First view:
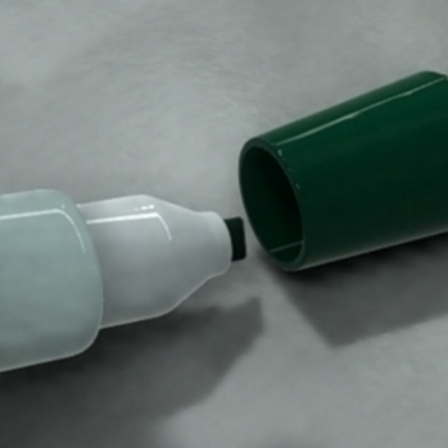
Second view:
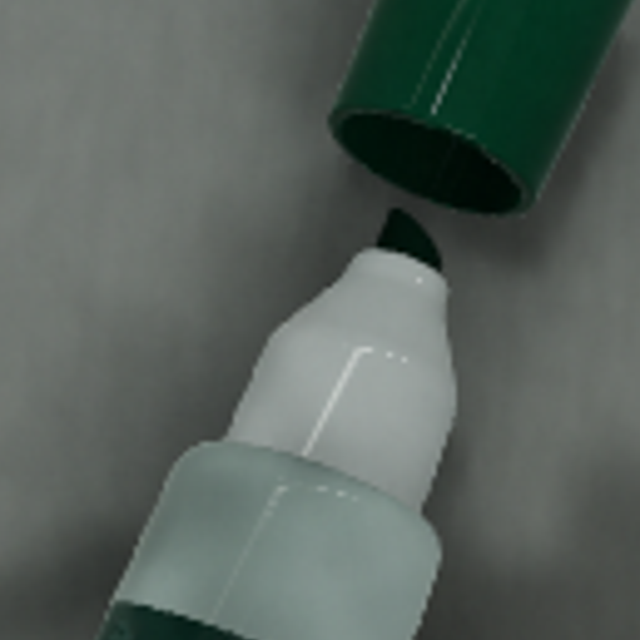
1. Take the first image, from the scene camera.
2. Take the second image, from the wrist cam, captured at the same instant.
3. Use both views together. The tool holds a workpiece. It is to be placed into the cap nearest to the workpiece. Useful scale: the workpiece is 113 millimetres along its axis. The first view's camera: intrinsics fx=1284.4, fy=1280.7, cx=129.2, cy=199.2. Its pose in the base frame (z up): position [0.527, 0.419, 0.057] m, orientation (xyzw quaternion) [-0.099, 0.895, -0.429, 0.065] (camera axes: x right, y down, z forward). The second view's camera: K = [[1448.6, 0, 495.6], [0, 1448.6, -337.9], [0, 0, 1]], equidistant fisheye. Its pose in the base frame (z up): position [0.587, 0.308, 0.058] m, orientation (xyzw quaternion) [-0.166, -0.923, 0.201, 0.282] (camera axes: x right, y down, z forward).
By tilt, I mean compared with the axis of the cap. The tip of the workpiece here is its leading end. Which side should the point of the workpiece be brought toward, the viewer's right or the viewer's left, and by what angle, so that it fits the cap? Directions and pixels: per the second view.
The viewer's right, 3°
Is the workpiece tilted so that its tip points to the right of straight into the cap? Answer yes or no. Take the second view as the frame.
no
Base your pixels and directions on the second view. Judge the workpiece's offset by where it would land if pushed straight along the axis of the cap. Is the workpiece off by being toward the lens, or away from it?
Away from the lens, 3 mm.
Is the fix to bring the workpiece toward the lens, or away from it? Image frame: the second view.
Toward the lens, 3 mm.
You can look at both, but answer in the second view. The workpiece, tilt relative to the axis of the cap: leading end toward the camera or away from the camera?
away
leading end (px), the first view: (250, 235)
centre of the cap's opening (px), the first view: (270, 204)
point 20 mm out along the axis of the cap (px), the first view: (105, 258)
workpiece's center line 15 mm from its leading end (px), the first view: (127, 257)
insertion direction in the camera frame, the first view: [0.91, -0.28, 0.31]
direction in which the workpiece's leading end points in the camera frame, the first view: [0.90, -0.15, 0.40]
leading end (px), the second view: (409, 215)
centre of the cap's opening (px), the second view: (429, 165)
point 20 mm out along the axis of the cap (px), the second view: (310, 424)
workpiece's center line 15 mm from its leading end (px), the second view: (335, 401)
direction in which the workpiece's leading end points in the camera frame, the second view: [0.28, -0.60, 0.75]
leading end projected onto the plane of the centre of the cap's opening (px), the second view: (425, 177)
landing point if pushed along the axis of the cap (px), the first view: (274, 226)
